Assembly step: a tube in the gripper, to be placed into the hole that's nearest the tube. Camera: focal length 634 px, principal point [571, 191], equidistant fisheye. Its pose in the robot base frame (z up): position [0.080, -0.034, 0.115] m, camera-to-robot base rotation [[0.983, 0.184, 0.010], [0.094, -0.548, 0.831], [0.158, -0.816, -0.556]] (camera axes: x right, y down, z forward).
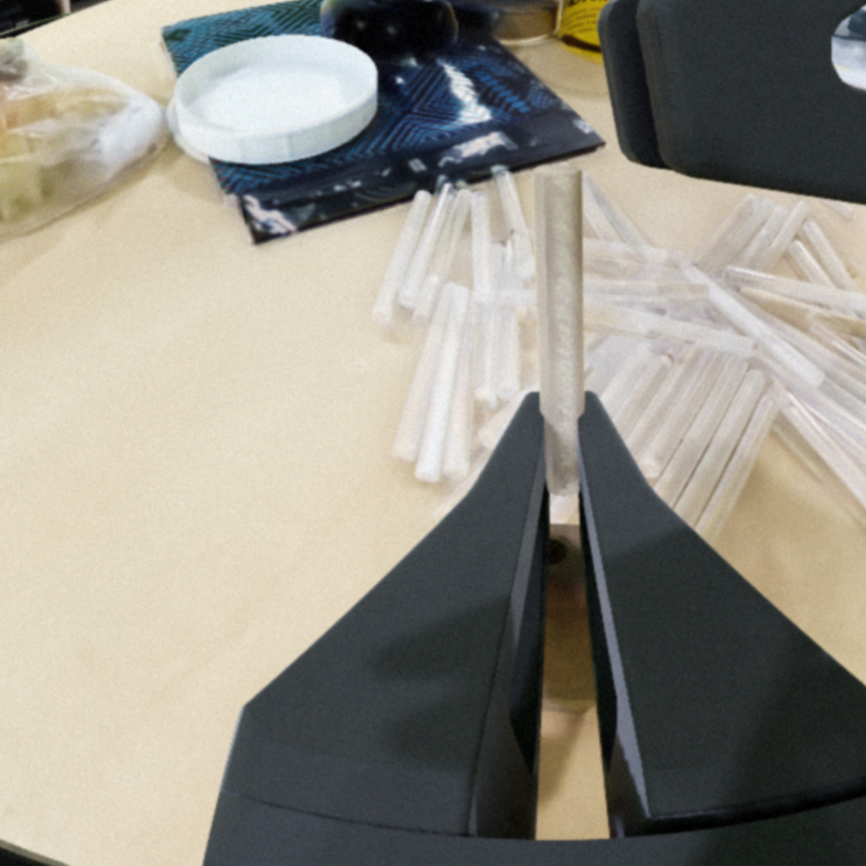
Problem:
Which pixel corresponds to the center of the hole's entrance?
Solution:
[546, 551]

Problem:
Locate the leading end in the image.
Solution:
[564, 485]

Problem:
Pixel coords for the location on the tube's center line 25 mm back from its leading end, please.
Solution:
[561, 356]

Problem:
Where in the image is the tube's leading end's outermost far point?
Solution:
[564, 472]

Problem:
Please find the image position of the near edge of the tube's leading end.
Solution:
[564, 498]

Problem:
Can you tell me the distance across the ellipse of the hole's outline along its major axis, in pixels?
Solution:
43

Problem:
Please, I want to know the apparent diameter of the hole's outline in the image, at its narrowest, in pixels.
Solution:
27

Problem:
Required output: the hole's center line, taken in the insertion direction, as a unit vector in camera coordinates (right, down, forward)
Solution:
[-0.01, 0.99, 0.17]

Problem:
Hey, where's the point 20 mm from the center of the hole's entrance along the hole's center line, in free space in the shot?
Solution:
[545, 463]

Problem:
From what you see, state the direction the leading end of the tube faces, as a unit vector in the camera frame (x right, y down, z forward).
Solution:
[0.02, 0.97, 0.23]

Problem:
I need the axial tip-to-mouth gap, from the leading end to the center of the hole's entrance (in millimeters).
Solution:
15.2

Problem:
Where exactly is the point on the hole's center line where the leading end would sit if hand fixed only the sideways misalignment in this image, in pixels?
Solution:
[545, 486]

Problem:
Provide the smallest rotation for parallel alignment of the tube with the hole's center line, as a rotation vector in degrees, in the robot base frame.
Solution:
[-3, 1, -1]

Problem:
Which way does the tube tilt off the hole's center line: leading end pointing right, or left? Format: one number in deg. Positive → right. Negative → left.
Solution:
+1.4

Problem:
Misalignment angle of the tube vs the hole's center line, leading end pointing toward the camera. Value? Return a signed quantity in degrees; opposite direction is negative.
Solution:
-3.3

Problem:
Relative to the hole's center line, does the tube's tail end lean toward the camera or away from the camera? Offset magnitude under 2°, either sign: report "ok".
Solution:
Toward

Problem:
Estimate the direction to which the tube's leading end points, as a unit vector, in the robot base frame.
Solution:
[0.20, -0.34, -0.92]

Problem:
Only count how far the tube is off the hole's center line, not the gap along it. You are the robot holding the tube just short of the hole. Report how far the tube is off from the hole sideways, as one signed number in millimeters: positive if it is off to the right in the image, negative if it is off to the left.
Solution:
+3.2 mm

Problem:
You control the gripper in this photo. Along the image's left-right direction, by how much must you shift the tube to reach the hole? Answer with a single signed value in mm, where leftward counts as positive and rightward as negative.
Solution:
+3.2 mm

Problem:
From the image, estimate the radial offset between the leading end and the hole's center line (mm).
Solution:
3.2

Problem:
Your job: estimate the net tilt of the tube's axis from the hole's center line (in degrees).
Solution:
3.6
